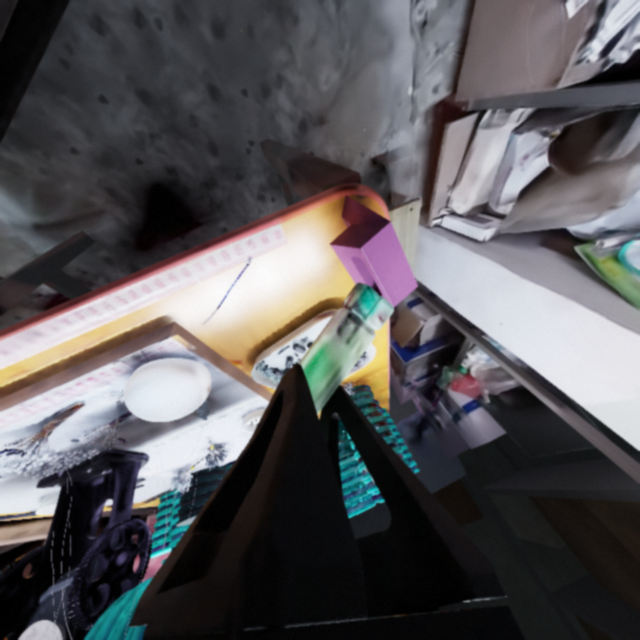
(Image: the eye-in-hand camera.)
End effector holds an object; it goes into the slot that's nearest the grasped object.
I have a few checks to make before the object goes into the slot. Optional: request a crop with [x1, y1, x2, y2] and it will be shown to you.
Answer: [190, 190, 420, 420]
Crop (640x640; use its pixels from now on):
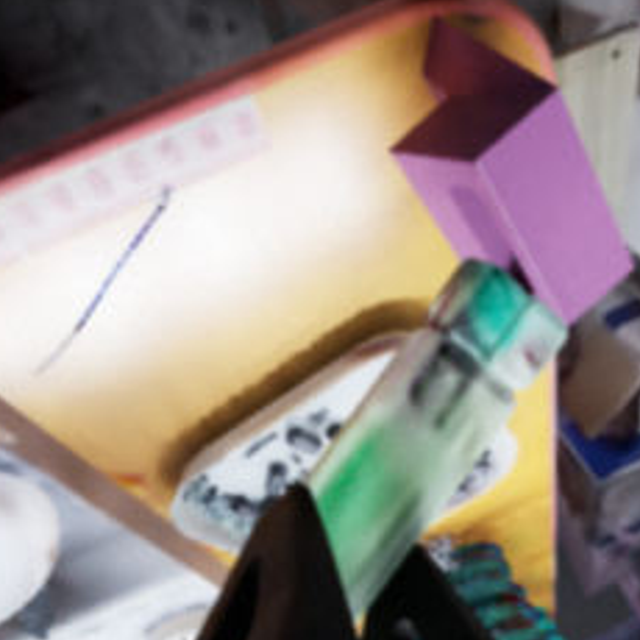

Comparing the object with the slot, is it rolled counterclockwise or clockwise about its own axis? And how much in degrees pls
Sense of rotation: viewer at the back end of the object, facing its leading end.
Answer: 2° counterclockwise

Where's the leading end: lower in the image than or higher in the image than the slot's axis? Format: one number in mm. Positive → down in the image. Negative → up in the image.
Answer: 12.1

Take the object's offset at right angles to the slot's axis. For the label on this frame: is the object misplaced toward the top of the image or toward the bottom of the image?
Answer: Bottom

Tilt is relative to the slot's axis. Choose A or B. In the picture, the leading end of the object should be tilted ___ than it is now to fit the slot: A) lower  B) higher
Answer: A

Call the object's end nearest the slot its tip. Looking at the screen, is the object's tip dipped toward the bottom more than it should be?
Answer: No

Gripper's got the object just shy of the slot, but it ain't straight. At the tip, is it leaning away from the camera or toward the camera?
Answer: Toward

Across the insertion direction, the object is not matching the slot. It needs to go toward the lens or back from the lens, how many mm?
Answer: Back from the lens, 12.4 mm.

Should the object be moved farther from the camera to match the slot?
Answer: Yes

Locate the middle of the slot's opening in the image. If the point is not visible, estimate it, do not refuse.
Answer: [492, 242]

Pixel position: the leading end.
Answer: [525, 290]

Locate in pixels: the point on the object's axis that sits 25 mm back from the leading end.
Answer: [450, 392]

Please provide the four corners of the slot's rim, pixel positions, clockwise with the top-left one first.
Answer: [442, 183], [478, 191], [540, 300], [502, 282]

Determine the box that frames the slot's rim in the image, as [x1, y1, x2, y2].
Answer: [442, 183, 540, 300]

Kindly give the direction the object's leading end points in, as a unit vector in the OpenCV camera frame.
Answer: [0.58, -0.81, -0.06]

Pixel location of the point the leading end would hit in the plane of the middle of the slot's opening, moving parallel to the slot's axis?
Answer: [546, 272]
